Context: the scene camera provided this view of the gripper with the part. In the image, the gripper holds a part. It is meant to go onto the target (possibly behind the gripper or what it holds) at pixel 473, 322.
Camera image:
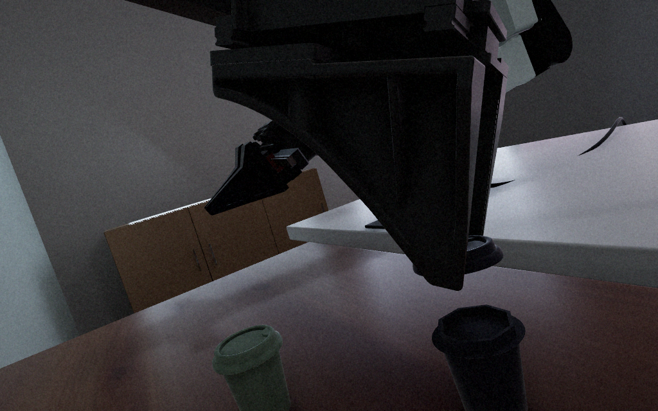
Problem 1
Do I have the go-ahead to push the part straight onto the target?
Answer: No. Swing the part's top 4° to the near side, pivoting on its leading end. Move the part 8.5 mm to the near side. Then slide it straight on.
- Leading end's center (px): (456, 262)
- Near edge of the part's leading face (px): (460, 275)
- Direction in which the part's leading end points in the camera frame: [0.24, 0.97, 0.06]
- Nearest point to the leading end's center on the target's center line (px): (460, 269)
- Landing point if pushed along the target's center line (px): (469, 312)
